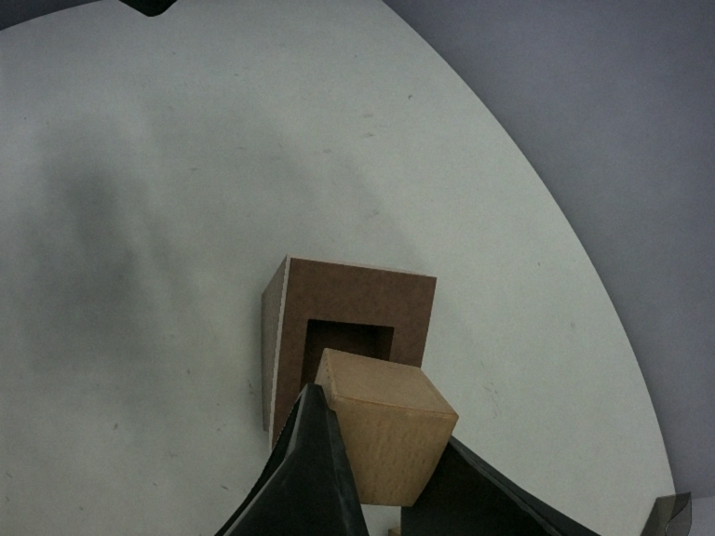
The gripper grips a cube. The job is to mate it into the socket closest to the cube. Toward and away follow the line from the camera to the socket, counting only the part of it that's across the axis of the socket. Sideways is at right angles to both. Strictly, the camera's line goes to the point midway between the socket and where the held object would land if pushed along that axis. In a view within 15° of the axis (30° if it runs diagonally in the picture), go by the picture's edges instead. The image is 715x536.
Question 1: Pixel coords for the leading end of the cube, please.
[359, 401]

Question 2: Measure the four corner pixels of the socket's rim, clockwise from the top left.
[308, 318], [394, 326], [380, 404], [298, 401]

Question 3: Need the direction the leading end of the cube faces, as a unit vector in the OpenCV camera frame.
[-0.15, -0.12, 0.98]

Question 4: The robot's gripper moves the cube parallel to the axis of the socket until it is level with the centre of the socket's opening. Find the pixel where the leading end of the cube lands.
[344, 374]

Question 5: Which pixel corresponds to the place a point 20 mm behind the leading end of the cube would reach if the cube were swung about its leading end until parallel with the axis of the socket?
[378, 434]

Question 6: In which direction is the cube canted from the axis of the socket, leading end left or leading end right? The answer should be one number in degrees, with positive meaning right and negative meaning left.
5.5

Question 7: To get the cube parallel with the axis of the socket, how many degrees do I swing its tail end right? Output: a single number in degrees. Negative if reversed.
5.5

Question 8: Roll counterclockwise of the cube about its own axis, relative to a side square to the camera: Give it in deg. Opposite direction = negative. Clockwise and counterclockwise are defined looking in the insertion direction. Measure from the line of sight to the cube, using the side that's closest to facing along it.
-31.8

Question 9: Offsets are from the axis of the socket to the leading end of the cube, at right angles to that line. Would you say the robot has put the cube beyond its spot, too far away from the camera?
Yes

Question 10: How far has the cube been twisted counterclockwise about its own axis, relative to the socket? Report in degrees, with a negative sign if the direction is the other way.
-7.3

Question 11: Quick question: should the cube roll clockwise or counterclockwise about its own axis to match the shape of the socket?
counterclockwise

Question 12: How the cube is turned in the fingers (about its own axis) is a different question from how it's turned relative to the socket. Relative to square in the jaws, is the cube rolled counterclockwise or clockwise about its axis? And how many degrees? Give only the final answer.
7.6° counterclockwise

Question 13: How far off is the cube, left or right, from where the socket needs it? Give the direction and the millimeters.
2.2 mm left

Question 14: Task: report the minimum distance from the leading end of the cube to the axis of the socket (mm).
3.7
